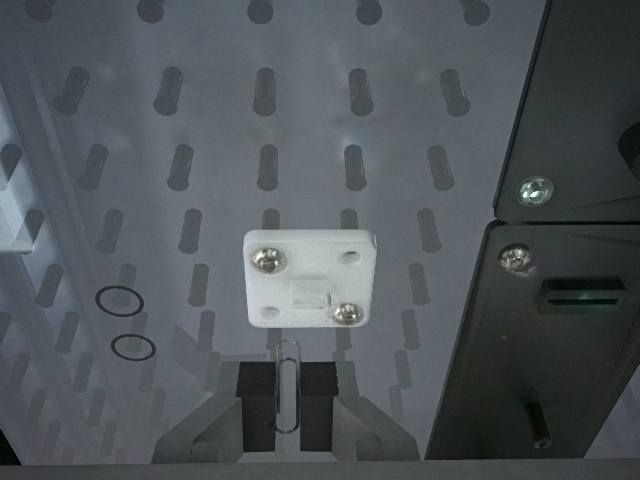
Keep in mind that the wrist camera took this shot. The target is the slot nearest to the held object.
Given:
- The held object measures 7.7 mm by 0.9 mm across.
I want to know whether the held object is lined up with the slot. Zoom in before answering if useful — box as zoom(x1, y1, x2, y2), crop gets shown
zoom(200, 290, 370, 460)
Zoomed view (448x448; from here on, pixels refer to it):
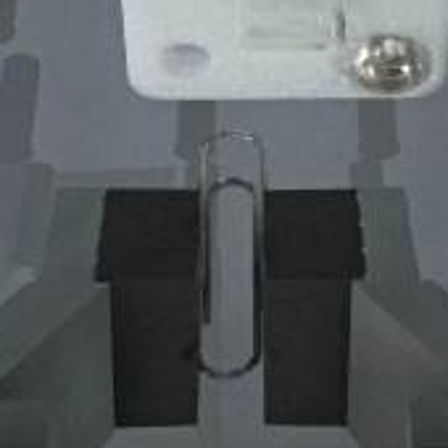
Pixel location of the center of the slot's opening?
(291, 32)
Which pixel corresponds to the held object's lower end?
(233, 130)
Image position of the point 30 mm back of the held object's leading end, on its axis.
(232, 341)
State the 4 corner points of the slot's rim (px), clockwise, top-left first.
(249, 26), (333, 25), (332, 38), (250, 39)
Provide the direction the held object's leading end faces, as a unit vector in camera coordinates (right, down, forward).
[-0.04, -0.56, 0.82]
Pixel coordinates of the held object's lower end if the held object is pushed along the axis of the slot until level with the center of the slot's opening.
(234, 44)
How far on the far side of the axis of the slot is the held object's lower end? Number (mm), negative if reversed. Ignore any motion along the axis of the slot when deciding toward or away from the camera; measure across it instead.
+1.9
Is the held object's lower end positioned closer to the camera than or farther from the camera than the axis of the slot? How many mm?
farther, 1.9 mm
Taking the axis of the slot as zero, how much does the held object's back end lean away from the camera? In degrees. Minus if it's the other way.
-9
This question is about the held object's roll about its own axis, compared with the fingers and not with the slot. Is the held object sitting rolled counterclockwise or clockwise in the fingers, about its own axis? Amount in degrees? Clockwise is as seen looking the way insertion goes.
counterclockwise, 1°
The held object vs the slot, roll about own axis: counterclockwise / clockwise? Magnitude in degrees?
0°
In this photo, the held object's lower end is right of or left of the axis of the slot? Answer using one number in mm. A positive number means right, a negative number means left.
-6.8
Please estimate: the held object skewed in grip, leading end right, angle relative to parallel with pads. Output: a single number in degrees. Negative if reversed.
0
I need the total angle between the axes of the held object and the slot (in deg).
9°
